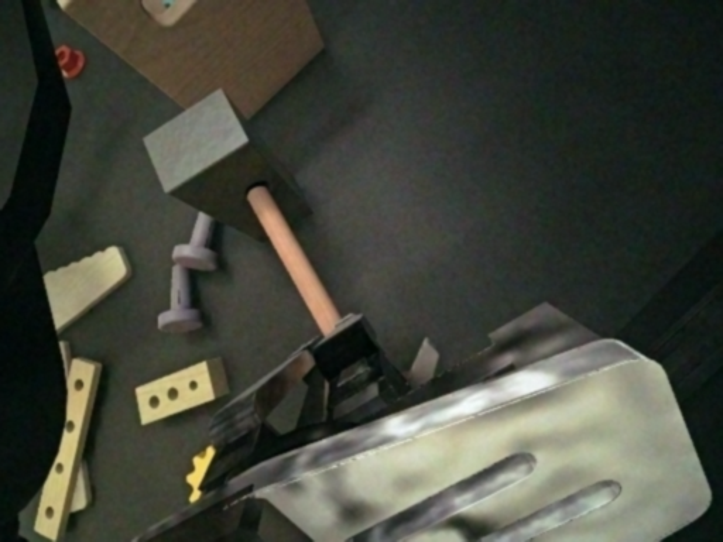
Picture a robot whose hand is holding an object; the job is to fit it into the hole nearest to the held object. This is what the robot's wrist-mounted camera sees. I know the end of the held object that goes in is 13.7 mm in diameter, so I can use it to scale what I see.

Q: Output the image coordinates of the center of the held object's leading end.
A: (256, 192)
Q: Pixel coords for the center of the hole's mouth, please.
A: (258, 190)
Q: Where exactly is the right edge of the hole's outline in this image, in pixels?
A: (271, 185)
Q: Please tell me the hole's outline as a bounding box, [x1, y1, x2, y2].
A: [245, 181, 272, 199]
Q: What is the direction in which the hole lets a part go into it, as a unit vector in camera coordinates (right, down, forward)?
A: [-0.48, -0.85, 0.22]
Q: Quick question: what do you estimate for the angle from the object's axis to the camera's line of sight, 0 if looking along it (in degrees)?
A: 57.6
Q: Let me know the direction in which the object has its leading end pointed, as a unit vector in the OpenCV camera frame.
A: [-0.51, -0.84, 0.18]
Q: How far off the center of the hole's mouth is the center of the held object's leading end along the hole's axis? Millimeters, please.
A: 2.0 mm
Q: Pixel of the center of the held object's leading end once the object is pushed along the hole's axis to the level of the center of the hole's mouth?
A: (255, 189)
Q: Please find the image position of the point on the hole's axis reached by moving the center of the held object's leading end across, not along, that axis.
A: (260, 193)
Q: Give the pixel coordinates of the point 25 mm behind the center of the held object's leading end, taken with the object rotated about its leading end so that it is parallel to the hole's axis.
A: (273, 224)
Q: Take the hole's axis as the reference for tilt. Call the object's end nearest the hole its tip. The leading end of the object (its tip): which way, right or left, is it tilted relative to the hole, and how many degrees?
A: Left, 2.5°
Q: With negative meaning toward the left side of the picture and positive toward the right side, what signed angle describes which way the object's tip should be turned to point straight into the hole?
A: +2.5°
